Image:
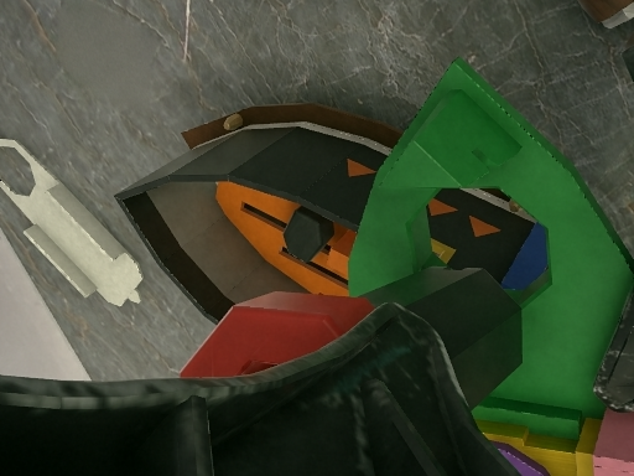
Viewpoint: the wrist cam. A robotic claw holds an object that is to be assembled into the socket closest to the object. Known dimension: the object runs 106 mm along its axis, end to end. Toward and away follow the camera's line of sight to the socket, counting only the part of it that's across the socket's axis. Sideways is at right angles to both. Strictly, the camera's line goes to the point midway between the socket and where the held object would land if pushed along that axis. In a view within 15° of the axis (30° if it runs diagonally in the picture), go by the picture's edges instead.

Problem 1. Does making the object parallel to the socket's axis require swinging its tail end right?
yes
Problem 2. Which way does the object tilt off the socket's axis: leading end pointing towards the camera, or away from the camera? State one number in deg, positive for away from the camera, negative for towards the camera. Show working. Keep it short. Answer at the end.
Leading end at (462,327)
10 mm back along its center line: (451,334)
If it were straight, that would be at (452,344)
The difference has a component of 6.5 px towards the camera
At about 2.45 px/mm, that's 6.5 / 2.45 = 2.7 mm
Its tail end leans asin(2.7 / 10) = 16° that way, so its leading end points away from the camera
=> 16
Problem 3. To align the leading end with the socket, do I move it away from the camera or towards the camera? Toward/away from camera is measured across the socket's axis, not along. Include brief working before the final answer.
Leading end at (462,327), socket at (476,253)
Gap along the axis ≈ 12.7 mm
Pushed straight in, it lands at (474,307)
Its miss has a component of 47.0 px away from the camera
Scale that way ≈ 2.48 px/mm
Offset = 47.0 / 2.48 = 19.0 mm
=> towards
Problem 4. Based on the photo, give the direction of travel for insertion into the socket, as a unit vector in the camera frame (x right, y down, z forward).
[0.47, -0.44, 0.76]
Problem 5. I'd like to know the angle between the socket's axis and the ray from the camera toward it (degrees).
33°
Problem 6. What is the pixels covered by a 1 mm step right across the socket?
3.1
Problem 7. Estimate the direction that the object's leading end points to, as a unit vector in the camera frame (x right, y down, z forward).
[0.52, -0.13, 0.85]
